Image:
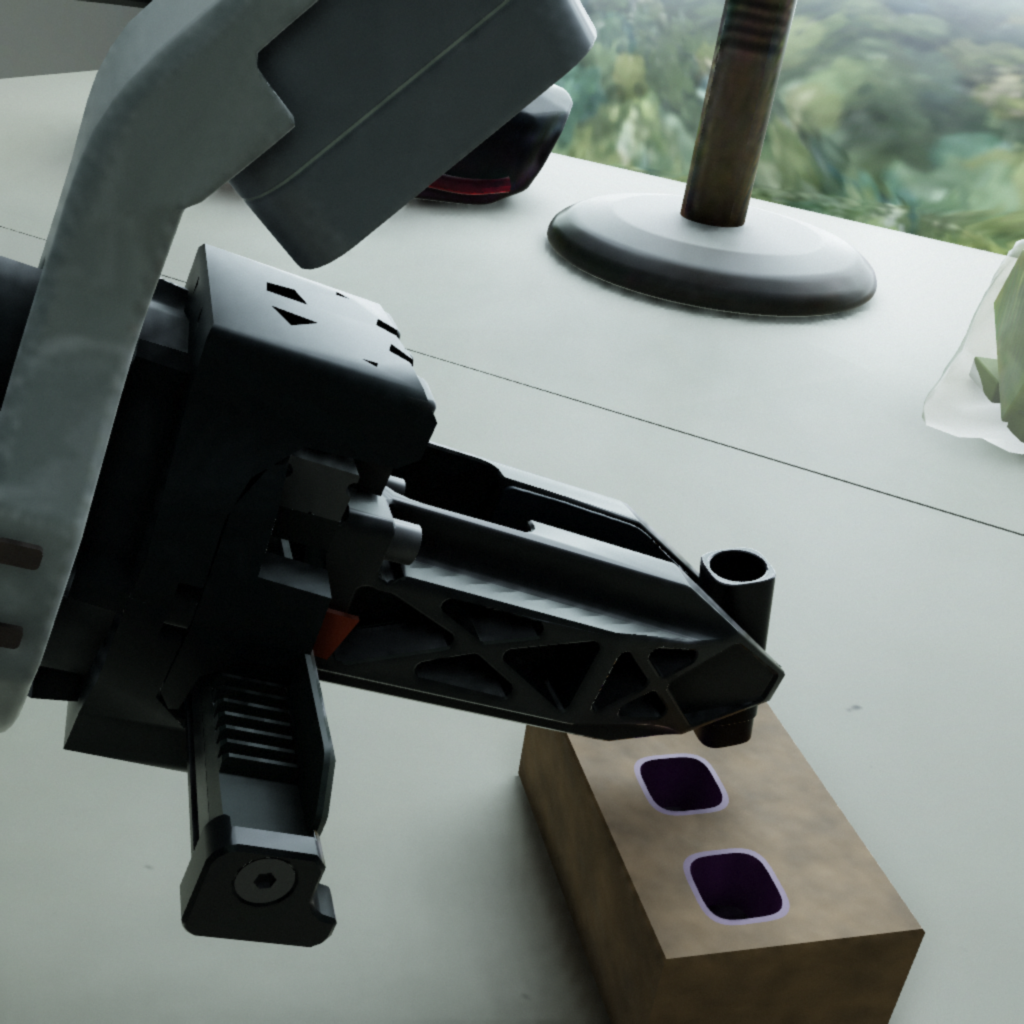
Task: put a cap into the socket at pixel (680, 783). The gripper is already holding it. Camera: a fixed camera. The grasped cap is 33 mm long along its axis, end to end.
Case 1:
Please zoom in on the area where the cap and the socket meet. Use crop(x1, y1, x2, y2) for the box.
crop(560, 480, 960, 880)
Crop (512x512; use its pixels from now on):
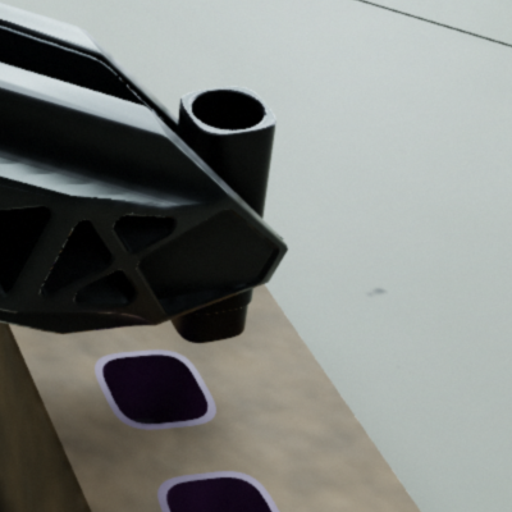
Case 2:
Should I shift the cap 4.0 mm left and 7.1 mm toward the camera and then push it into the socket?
Not yet. Swing the cap's upper end 6° right and 3° away from the camera, pivoting on its lower end. Then make that move, and push it straight in.
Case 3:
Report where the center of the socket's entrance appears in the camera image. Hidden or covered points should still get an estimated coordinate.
(154, 388)
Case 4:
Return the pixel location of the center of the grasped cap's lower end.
(204, 320)
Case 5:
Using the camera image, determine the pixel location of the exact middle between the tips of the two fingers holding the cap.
(272, 214)
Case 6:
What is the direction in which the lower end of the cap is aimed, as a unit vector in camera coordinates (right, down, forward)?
[0.00, 0.87, 0.49]
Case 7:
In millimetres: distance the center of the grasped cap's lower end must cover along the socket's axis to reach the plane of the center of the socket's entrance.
7.7 mm
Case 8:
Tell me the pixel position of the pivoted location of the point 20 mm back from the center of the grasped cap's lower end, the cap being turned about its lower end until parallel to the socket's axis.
(237, 196)
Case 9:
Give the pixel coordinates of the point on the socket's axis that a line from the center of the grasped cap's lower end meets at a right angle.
(166, 342)
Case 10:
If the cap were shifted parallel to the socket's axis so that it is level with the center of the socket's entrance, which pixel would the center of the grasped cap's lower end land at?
(192, 365)
